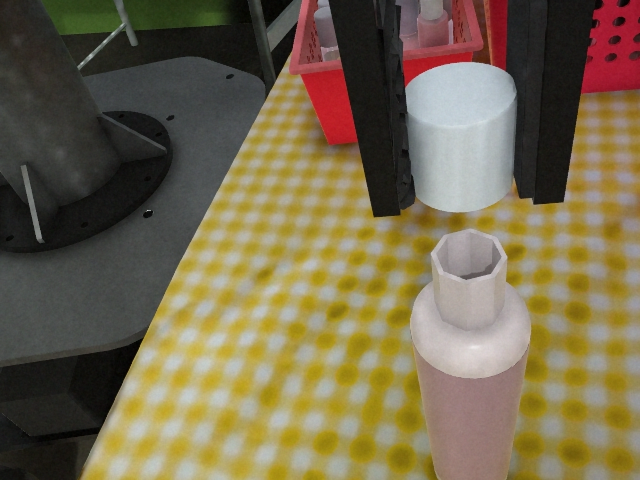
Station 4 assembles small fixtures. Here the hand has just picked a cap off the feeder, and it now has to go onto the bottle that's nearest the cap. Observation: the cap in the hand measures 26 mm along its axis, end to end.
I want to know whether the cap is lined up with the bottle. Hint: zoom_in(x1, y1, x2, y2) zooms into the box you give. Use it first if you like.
zoom_in(290, 30, 600, 340)
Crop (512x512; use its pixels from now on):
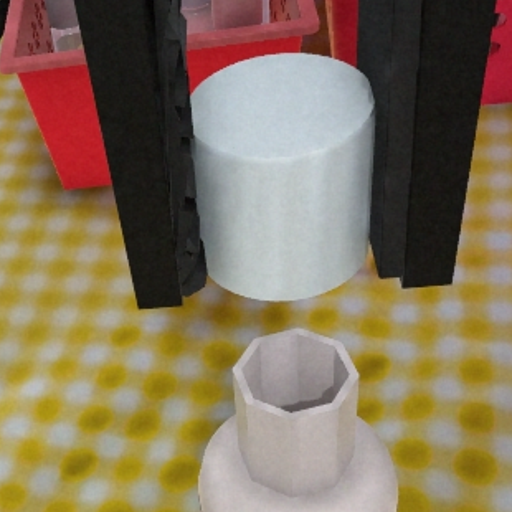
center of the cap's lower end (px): [282, 244]
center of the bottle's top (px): [294, 372]
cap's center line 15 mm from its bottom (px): [279, 166]
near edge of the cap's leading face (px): [281, 303]
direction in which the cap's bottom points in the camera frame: [0.20, 0.68, 0.71]
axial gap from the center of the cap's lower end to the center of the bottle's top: 23.6 mm
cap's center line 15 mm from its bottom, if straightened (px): [281, 166]
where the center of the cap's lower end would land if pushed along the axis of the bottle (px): [283, 348]
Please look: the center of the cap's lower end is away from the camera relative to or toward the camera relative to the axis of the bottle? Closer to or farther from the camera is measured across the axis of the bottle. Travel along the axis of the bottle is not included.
away
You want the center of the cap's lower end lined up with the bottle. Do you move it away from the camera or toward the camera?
toward
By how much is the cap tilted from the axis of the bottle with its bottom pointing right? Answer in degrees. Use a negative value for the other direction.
1
